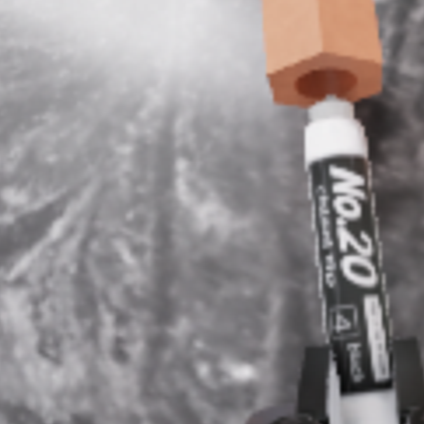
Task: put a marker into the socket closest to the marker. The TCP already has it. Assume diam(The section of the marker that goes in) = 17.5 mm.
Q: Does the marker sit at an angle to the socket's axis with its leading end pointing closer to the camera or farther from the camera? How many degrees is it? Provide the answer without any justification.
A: 4° closer
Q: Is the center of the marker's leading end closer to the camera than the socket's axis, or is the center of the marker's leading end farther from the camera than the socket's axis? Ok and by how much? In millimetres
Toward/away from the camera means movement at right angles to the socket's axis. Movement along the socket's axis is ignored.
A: 0.8 mm farther
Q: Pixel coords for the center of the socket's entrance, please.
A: x=325, y=83
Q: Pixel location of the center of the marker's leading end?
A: x=329, y=95
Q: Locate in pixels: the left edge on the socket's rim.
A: x=294, y=87
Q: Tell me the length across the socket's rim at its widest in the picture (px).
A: 64
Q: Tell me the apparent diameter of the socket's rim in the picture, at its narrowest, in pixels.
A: 29
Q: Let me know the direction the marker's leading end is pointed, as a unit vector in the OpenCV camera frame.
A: [-0.12, -0.97, 0.22]
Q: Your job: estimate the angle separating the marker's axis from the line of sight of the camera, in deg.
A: 67
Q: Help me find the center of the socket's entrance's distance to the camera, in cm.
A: 20.1 cm
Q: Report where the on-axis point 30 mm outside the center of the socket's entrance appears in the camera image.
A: x=336, y=179
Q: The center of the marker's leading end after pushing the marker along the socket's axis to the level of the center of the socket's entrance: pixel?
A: x=328, y=84
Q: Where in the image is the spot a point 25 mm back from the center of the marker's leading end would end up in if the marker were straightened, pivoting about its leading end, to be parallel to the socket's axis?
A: x=338, y=174
